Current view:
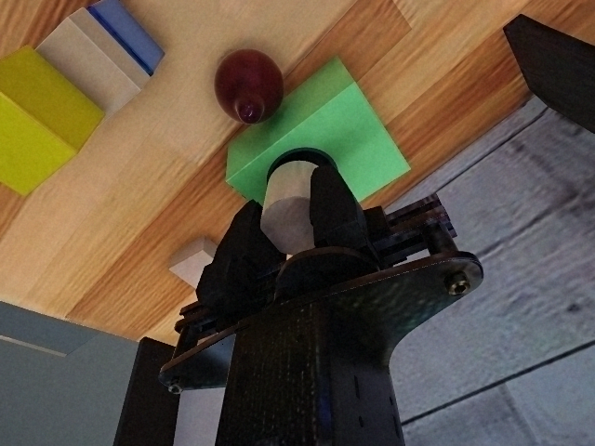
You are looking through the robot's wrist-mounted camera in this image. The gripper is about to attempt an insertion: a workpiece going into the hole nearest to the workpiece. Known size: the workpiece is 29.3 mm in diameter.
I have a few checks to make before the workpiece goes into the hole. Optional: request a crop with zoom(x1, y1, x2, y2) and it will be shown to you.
zoom(200, 100, 340, 240)
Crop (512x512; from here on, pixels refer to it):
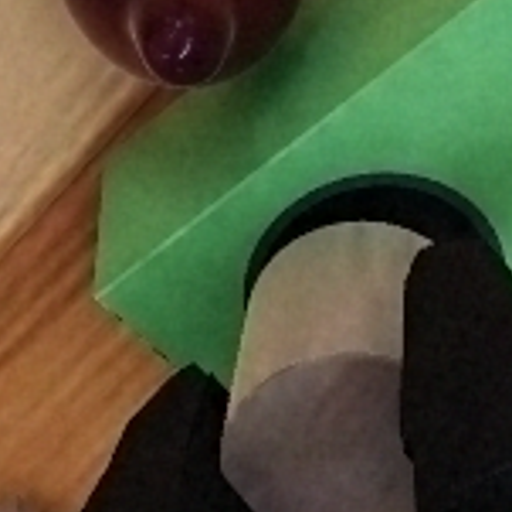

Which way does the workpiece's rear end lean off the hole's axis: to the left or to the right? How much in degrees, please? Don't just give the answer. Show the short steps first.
Leading end at [363, 325]
30 mm back along its center line: [355, 470]
If it were straight, that would be at [394, 486]
The difference has a component of 34.8 px to the left
At about 9.29 px/mm, that's 34.8 / 9.29 = 3.7 mm
Its rear end leans asin(3.7 / 30) = 7° that way, so its leading end points to the right
So: 7 degrees left

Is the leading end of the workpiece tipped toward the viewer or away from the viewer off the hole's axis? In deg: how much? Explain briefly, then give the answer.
Leading end at [363, 325]
30 mm back along its center line: [355, 470]
If it were straight, that would be at [394, 486]
The difference has a component of 21.0 px toward the viewer
At about 6.88 px/mm, that's 21.0 / 6.88 = 3.1 mm
Its rear end leans asin(3.1 / 30) = 6° that way, so its leading end points away from the viewer
So: 6 degrees away

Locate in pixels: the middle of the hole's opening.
[376, 291]

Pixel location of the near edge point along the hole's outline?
[355, 188]

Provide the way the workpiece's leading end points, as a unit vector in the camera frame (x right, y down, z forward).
[0.03, -0.59, 0.80]

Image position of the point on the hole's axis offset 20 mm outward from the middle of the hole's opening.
[396, 386]

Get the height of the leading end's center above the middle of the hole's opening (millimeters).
7.5

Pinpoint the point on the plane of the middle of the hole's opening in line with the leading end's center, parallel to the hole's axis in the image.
[357, 292]
